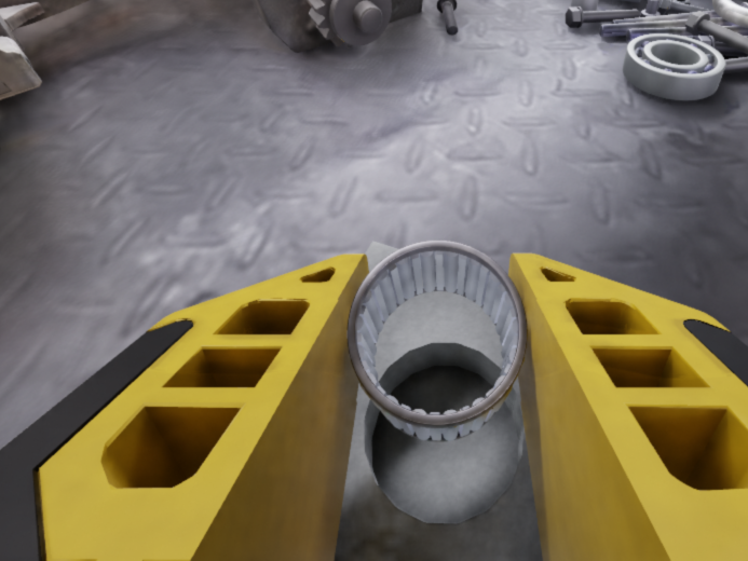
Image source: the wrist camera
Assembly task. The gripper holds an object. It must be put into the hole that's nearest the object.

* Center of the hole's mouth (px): (443, 420)
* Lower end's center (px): (438, 355)
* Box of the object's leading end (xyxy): [366, 285, 511, 442]
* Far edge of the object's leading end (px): (433, 285)
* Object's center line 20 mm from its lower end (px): (437, 325)
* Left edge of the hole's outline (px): (363, 428)
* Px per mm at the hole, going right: 4.4
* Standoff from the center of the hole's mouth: 16.2 mm
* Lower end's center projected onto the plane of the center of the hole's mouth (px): (441, 385)
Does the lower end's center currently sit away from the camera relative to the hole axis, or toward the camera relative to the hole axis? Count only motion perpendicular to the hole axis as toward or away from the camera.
Away
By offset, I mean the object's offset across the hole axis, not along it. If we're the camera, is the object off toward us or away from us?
away from us
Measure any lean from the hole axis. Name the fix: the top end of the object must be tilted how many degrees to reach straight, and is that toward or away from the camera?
10 degrees away from the camera
